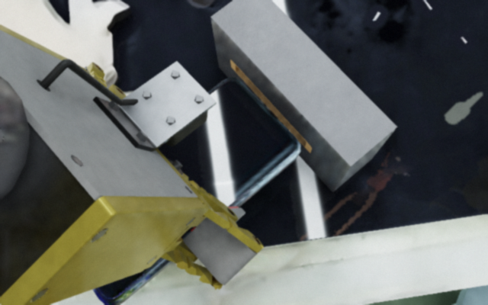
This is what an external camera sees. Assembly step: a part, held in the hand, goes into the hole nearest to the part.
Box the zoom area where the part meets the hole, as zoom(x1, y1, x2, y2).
zoom(160, 20, 370, 230)
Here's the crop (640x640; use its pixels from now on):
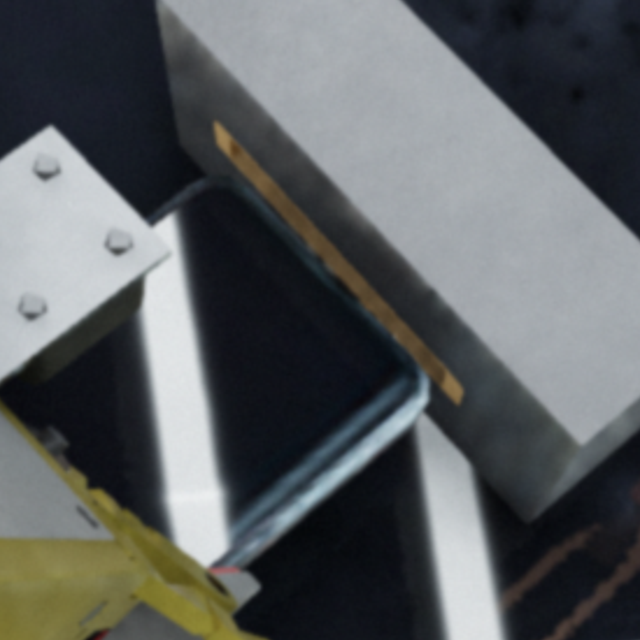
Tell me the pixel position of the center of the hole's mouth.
(334,260)
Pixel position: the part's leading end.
(328,280)
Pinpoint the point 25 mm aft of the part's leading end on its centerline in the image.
(250,343)
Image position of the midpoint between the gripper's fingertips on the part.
(96,476)
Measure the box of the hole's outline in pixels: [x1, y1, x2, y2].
[229, 136, 447, 387]
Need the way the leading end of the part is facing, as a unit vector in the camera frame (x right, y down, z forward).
[0.73, -0.61, 0.31]
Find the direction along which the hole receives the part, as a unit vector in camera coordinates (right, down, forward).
[0.77, -0.62, 0.16]
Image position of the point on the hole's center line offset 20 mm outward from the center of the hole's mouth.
(269,311)
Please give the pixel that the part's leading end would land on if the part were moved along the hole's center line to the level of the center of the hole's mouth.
(343,268)
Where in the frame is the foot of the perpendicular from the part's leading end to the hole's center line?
(319,272)
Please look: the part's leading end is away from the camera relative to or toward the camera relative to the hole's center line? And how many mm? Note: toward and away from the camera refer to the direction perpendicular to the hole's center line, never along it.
toward, 2.0 mm
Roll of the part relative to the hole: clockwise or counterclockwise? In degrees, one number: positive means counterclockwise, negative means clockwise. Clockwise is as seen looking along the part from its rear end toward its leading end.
-1
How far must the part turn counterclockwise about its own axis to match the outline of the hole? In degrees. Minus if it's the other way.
1
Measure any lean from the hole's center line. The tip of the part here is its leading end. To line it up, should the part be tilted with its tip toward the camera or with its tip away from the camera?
Tilt it 8° with its tip toward the camera.
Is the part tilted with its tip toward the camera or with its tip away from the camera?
It's tilted 8° with its tip away from the camera.
